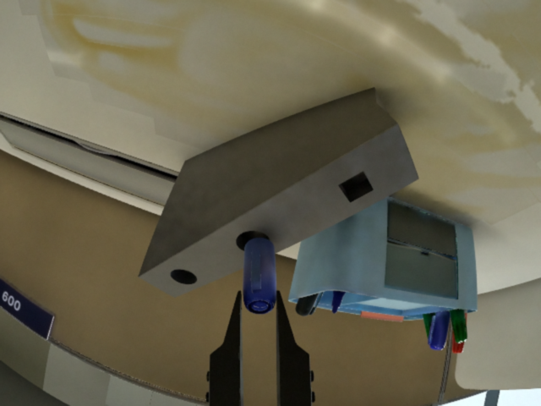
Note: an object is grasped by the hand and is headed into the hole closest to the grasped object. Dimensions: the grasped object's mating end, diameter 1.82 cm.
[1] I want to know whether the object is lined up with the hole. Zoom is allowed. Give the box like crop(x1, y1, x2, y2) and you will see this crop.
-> crop(200, 210, 330, 340)
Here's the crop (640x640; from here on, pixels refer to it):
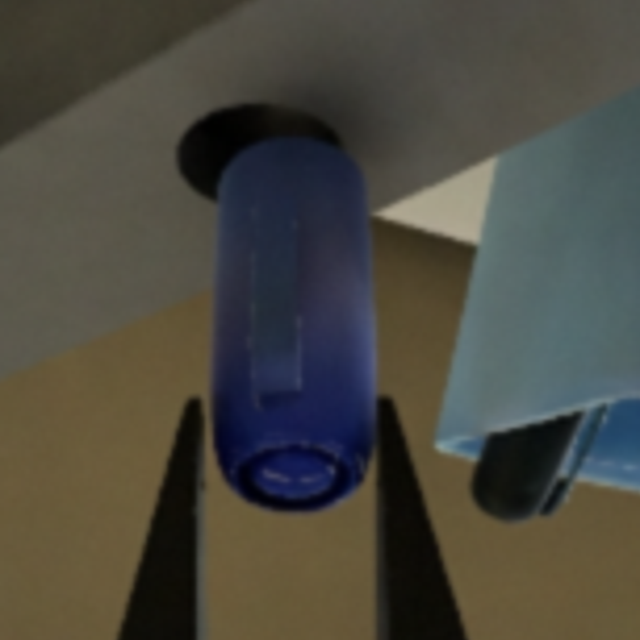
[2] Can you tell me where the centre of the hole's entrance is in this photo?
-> (261, 161)
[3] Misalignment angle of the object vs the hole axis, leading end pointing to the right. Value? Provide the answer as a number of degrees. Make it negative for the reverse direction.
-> -0.3
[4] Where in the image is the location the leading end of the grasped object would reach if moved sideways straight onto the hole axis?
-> (260, 200)
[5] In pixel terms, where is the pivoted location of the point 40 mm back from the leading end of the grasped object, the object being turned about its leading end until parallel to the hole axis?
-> (290, 482)
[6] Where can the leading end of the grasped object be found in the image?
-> (293, 190)
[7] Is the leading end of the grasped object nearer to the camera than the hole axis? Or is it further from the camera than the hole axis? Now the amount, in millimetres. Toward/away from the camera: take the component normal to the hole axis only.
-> Nearer, 2.2 mm
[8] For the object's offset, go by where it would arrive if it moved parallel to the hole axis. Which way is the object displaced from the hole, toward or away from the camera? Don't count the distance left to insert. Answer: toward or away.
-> toward
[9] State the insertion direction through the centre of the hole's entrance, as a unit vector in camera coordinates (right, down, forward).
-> [-0.02, -0.65, 0.76]
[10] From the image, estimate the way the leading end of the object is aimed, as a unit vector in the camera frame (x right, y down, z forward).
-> [-0.03, -0.52, 0.86]
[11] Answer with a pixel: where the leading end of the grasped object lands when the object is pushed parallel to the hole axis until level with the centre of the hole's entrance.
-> (293, 150)
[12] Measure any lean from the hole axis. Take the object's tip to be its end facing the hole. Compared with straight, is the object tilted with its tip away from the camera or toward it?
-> It's tilted with its tip away from the camera.
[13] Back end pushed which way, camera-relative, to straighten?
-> Away from the camera.
